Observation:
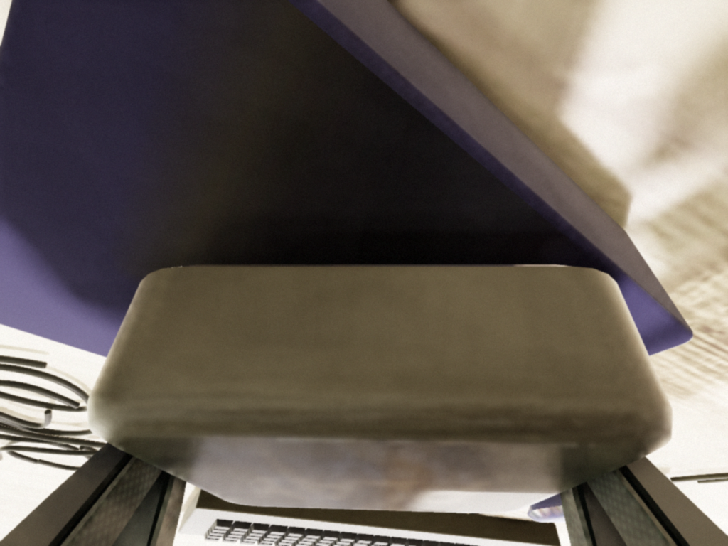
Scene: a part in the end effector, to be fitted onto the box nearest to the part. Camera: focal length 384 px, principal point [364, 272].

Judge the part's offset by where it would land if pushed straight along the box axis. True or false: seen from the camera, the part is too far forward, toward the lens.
True
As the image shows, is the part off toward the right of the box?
Yes
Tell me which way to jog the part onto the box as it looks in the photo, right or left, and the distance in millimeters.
Left, 17.3 millimeters
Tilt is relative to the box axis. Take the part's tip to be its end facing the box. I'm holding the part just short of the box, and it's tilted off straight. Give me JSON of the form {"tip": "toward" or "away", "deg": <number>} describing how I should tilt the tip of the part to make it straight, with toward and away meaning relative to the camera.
{"tip": "away", "deg": 6}
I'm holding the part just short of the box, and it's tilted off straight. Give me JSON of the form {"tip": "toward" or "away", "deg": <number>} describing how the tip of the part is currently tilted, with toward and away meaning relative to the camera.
{"tip": "toward", "deg": 6}
